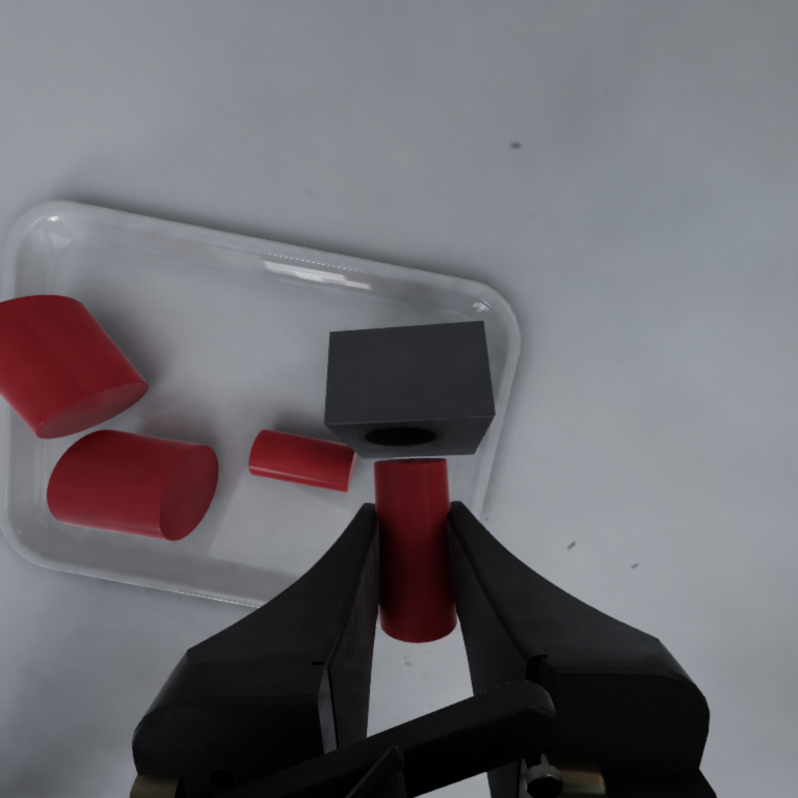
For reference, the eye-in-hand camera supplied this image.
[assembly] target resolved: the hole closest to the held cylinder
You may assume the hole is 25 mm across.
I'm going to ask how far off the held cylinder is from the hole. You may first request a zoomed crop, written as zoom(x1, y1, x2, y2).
zoom(180, 330, 570, 720)
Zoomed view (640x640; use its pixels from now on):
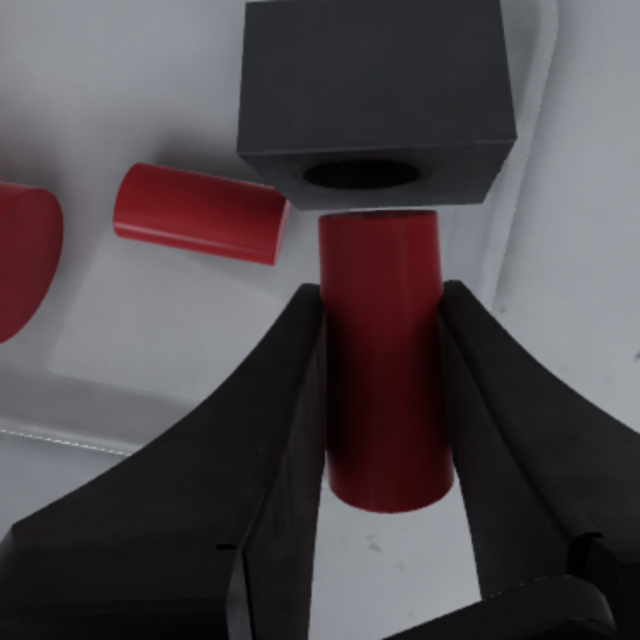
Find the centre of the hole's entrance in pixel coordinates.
(362, 176)
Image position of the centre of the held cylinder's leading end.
(377, 213)
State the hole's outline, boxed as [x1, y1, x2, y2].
[302, 159, 421, 189]
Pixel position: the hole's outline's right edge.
(421, 174)
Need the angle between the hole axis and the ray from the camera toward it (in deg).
76
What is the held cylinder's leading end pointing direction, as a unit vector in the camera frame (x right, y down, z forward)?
[-0.05, -0.99, 0.12]
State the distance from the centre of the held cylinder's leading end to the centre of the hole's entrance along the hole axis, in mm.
8.4
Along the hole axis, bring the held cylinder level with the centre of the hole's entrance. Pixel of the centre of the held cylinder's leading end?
(376, 172)
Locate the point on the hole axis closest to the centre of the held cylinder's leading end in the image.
(362, 216)
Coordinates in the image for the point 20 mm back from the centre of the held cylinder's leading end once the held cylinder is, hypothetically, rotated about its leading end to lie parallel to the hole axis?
(380, 320)
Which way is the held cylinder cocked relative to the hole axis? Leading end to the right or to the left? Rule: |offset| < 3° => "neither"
neither
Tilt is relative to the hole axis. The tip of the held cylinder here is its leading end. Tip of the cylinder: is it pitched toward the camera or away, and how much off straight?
Toward, 14°
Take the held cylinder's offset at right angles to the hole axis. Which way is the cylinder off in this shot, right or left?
It's off to the right.
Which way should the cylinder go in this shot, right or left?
It should go left.
